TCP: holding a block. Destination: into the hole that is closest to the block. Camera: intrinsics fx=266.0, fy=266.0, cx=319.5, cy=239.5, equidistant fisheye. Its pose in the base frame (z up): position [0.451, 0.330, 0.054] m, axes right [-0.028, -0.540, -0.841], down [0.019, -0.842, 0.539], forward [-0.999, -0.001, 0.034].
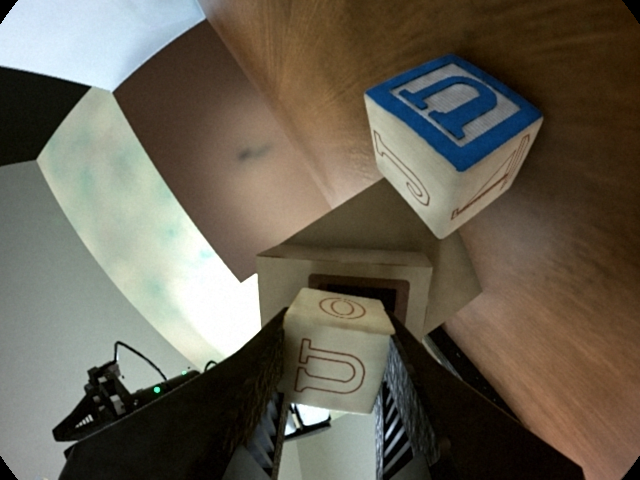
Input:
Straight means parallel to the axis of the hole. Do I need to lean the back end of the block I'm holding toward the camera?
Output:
No.

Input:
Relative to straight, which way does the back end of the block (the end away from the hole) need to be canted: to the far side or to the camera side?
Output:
Far side

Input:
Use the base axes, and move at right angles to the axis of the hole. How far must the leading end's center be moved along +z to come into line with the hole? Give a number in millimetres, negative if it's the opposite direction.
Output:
-5.8

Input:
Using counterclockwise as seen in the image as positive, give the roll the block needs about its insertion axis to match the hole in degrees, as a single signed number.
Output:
8

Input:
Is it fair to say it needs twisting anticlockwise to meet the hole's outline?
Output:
Yes

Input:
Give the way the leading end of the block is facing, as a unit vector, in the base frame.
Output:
[-1.00, 0.01, -0.07]

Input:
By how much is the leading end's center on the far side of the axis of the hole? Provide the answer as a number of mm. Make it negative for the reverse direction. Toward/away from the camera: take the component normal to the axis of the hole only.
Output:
+2.0

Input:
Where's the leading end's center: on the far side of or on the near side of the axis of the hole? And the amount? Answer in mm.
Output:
Far side, 2.0 mm

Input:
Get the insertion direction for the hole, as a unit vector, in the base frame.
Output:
[-0.97, 0.00, -0.26]

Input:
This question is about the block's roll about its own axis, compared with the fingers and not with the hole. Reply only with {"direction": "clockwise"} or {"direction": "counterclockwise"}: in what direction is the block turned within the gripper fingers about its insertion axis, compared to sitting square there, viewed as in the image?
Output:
{"direction": "clockwise"}

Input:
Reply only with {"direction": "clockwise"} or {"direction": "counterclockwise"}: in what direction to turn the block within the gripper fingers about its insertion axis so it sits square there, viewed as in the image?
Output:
{"direction": "counterclockwise"}

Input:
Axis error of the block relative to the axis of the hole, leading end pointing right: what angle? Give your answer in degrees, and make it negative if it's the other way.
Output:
-7

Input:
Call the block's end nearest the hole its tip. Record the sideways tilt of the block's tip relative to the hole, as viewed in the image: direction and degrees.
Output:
Left, 7°

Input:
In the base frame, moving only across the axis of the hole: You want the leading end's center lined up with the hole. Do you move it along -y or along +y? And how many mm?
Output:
-y, 3.8 mm

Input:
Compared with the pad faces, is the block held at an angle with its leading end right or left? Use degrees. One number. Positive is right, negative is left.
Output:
+1

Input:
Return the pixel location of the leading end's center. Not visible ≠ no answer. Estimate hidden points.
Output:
(334, 330)

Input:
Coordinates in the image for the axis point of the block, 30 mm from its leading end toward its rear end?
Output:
(331, 371)

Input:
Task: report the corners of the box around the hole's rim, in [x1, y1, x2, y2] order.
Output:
[317, 283, 399, 359]

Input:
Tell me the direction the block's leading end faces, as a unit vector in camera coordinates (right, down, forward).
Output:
[0.09, -0.06, 0.99]

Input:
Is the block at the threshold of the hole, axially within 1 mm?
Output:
No

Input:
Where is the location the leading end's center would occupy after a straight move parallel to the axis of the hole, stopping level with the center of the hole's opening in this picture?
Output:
(338, 322)

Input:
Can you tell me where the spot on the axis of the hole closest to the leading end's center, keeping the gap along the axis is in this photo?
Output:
(353, 331)
